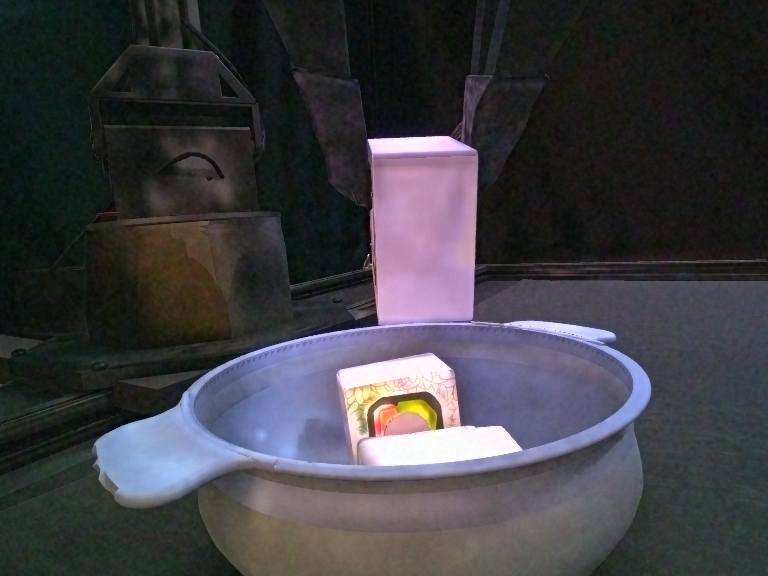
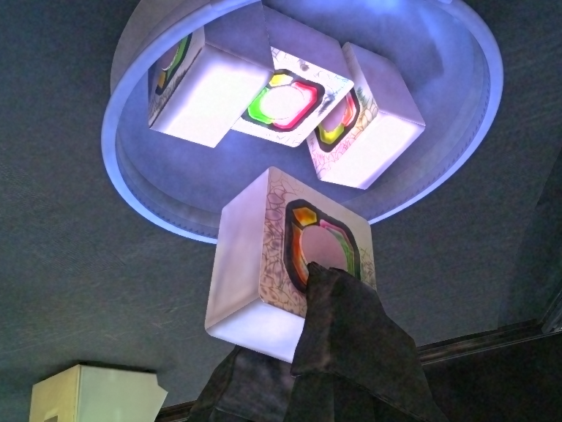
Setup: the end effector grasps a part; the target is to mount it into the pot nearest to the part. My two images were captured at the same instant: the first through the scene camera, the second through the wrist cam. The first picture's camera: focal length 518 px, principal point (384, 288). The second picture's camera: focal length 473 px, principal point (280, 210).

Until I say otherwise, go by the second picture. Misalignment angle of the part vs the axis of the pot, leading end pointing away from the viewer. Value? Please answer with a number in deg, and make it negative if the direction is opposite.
9
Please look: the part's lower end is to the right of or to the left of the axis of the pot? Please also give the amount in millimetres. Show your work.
Leading end at (297, 213), pot at (305, 154)
Gap along the axis ≈ 21.5 mm
Pushed straight in, it lands at (284, 155)
Its miss has a component of 20.0 px to the left
Scale that way ≈ 3.2 px/mm
Offset = 20.0 / 3.2 = 6.2 mm
So: 6.2 mm left
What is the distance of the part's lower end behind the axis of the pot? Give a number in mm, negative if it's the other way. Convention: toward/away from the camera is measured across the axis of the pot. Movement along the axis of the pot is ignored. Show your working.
The second picture: leading end at (297, 213), pot at (305, 154)
The first picture: leading end at (416, 295), pot at (408, 369)
Let g be the gap along the axis, d the offset away from the second picture's camera, and s the offset to the right in the second picture
s ≈ -6.3 mm
In the second picture it looks 15.6 mm out along the axis: 0.79 g + 0.61 d + 0.02 s = 15.6
In the first picture it looks 3.6 mm across the axis (right is positive): 0.61 d - 0.79 s = 3.6
Solving: g = 21.6 mm, d = -2.3 mm
So: -2.3
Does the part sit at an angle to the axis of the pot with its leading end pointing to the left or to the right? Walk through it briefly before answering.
Leading end at (297, 213)
30 mm back along its center line: (294, 307)
If it were straight, that would be at (318, 312)
The difference has a component of 21.5 px to the left
At about 3.98 px/mm, that's 21.5 / 3.98 = 5.4 mm
Its back end leans asin(5.4 / 30) = 10° that way, so its leading end points to the right
So: Right
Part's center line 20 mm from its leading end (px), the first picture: (416, 221)
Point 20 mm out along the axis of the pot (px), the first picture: (403, 299)
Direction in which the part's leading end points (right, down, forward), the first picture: [0.03, 0.93, 0.36]
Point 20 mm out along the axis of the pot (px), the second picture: (318, 207)
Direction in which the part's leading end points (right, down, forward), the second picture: [0.04, -0.78, 0.63]
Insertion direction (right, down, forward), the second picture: [-0.16, -0.84, 0.52]
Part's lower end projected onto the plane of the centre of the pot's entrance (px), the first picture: (422, 374)
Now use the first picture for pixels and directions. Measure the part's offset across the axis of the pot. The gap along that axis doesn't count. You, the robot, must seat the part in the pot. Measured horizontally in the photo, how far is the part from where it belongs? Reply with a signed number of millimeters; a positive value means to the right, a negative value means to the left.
+3.7 mm
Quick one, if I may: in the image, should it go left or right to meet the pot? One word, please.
left
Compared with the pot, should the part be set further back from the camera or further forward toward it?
Further back
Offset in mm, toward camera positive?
5.5 mm
